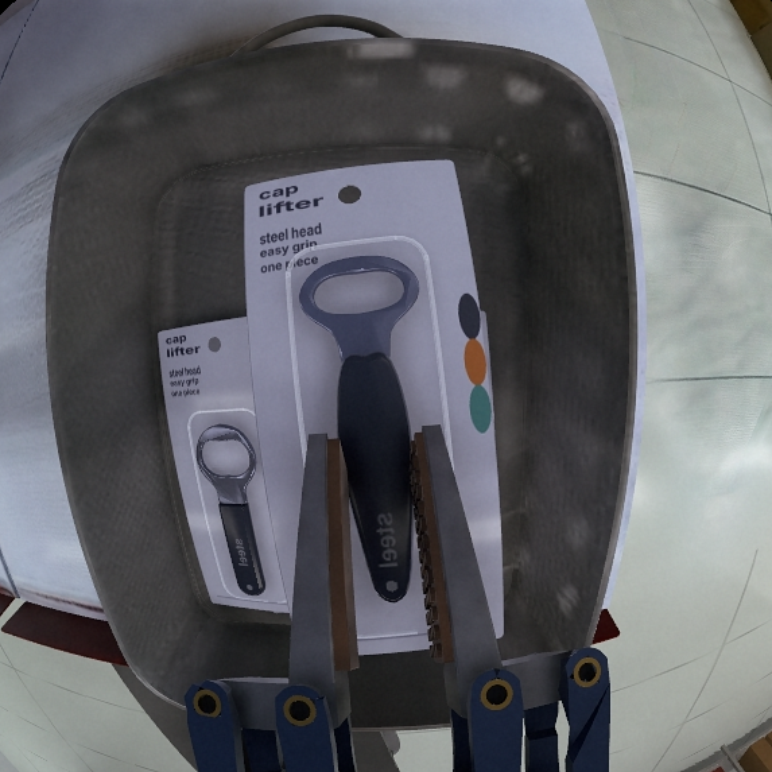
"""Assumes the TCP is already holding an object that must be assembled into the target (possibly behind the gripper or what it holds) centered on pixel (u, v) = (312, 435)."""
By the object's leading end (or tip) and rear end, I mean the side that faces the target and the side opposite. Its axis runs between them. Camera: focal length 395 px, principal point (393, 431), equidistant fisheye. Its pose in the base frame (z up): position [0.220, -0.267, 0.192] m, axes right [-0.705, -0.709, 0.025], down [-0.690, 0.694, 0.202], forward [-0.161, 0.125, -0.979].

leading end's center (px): (372, 410)
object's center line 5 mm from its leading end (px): (371, 410)
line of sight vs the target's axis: 16°
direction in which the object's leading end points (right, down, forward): [-0.01, -0.06, 1.00]
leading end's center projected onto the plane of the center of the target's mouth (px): (373, 404)
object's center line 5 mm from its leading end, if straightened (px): (371, 413)
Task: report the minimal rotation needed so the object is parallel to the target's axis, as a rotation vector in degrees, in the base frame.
[-5, -7, 0]
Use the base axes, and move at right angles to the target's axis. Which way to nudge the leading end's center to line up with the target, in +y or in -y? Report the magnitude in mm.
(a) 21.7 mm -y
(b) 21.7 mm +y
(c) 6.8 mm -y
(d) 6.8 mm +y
b
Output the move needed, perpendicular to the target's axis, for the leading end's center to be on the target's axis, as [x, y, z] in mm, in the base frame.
[7.0, 21.7, 0.0]
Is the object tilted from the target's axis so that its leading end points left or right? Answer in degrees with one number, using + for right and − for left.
1
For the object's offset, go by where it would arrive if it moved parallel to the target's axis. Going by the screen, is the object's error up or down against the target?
The error is up on the screen.
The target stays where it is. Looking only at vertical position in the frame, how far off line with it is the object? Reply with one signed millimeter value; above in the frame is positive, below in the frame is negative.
+10.3 mm
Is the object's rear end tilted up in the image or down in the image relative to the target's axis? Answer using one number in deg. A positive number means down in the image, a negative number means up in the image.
-8
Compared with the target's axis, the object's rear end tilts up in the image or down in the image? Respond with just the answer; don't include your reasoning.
up
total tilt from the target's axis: 8°
